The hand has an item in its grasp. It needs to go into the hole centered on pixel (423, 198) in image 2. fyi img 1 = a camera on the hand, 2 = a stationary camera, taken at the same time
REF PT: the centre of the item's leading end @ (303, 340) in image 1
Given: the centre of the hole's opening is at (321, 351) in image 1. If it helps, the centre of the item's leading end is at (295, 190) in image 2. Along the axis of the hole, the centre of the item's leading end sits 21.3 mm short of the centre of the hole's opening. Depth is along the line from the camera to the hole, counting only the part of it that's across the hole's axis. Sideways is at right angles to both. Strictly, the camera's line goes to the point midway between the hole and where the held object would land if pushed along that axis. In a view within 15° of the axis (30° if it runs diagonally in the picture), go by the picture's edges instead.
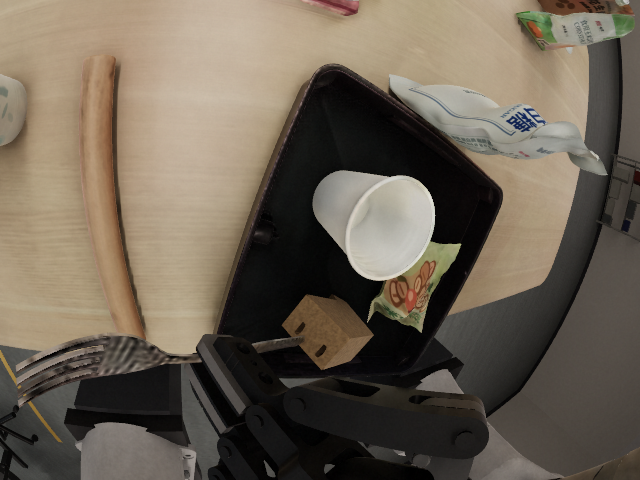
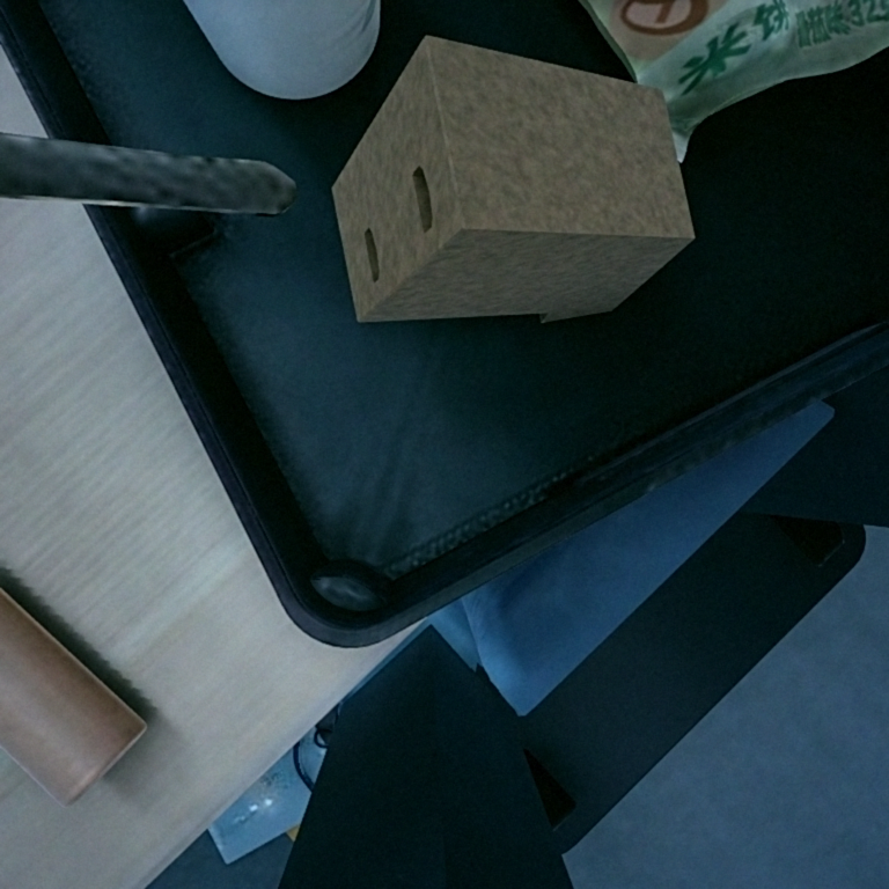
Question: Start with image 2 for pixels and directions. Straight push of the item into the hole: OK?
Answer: Not yet. Tilt the item's rear end 3.7° away from the camera, pivoting on its leading end. Shift the item 10.1 mm towards the camera. Then slide it straight in.
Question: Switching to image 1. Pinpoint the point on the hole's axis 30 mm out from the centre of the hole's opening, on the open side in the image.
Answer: (300, 354)
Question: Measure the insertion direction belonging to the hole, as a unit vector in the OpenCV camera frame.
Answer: [0.45, 0.27, 0.85]
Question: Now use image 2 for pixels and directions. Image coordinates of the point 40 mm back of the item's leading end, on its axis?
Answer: (28, 164)
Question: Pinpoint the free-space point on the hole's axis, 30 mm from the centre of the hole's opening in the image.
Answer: (261, 186)
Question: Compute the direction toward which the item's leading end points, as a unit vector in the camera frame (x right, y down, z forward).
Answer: [0.82, -0.15, 0.56]
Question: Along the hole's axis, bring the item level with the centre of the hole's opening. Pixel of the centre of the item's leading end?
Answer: (399, 198)
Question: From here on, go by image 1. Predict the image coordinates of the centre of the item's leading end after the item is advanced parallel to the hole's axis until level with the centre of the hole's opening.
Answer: (317, 339)
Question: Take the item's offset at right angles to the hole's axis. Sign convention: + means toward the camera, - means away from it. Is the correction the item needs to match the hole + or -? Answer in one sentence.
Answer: The correction is +.
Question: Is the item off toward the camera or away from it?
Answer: away
